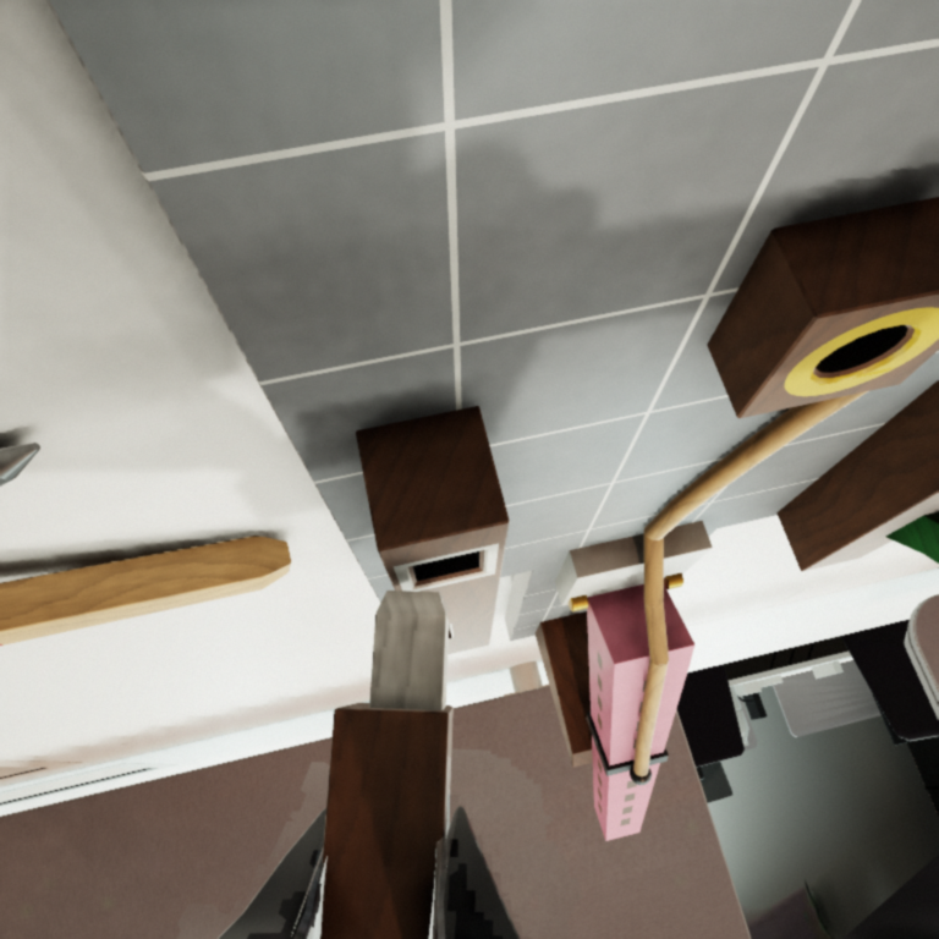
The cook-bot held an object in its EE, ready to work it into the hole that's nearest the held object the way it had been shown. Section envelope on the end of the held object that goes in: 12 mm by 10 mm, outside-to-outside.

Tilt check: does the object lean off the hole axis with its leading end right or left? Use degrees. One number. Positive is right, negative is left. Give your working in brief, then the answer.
Leading end at [415, 594]
30 mm back along its center line: [404, 813]
If it were straight, that would be at [459, 810]
The difference has a component of 56.4 px left
At about 7.41 px/mm, that's 56.4 / 7.41 = 7.6 mm
Its back end leans asin(7.6 / 30) = 15° that way, so its leading end points right
=> +15

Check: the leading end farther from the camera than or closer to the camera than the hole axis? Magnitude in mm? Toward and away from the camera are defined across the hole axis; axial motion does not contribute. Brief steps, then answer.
Leading end at [415, 594], hole at [448, 570]
Gap along the axis ≈ 3.3 mm
Pushed straight in, it lands at [411, 573]
Its miss has a component of 4.8 px closer to the camera
Scale that way ≈ 1.65 px/mm
Offset = 4.8 / 1.65 = 2.9 mm
=> closer, 2.9 mm

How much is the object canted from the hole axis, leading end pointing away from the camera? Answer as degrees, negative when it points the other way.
-7

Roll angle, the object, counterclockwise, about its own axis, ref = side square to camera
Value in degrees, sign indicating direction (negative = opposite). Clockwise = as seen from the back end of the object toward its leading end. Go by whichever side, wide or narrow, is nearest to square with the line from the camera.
+5

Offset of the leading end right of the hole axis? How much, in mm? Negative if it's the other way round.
-5.6
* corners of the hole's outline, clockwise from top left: [409, 567], [484, 550], [482, 573], [415, 588]
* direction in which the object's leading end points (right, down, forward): [0.03, -0.96, 0.28]
